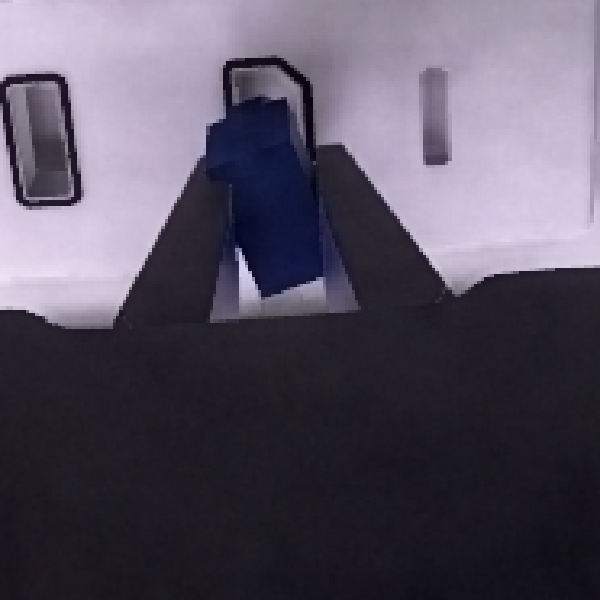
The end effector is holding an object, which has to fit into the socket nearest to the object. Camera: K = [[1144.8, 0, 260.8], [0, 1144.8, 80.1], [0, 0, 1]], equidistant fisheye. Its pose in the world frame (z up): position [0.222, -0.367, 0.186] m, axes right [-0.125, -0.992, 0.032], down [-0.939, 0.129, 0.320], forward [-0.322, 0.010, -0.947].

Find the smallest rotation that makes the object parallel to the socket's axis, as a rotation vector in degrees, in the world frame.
[1, 1, 0]
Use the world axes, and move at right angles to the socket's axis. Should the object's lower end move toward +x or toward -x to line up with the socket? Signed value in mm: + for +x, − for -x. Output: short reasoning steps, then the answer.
Move to the right ≈ 0.4 mm, along [-0.02, -1.00, 0.00]
Move further from the camera ≈ -0.9 mm, along [-1.00, 0.02, 0.00]
x: 0.4 × -0.02 + -0.9 × -1.0 = 0.9 mm
So: 0.9
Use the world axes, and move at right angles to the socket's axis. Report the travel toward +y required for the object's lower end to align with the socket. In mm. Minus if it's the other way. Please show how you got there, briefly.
Move to the right ≈ 0.4 mm, along [-0.02, -1.00, 0.00]
Move further from the camera ≈ -0.9 mm, along [-1.00, 0.02, 0.00]
y: 0.4 × -1.0 + -0.9 × 0.02 = -0.4 mm
So: -0.4
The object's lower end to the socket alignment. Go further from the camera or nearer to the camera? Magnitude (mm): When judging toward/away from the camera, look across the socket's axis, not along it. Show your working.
Leading end at [269, 145], socket at [270, 124]
Gap along the axis ≈ 6.8 mm
Pushed straight in, it lands at [268, 129]
Its miss has a component of 5.4 px further from the camera
Scale that way ≈ 5.82 px/mm
Offset = 5.4 / 5.82 = 0.9 mm
So: Nearer, 0.9 mm
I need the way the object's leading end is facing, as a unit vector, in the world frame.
[0.02, -0.01, -1.00]
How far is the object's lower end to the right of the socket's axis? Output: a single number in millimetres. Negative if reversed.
-0.4
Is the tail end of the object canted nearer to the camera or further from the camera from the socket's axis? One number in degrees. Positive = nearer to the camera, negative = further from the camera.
-1
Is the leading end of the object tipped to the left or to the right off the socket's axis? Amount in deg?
Right, 1 degree
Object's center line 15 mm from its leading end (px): [273, 186]
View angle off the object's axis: 23 degrees
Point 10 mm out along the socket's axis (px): [272, 147]
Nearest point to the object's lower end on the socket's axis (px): [271, 139]
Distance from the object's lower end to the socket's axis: 1.0 mm
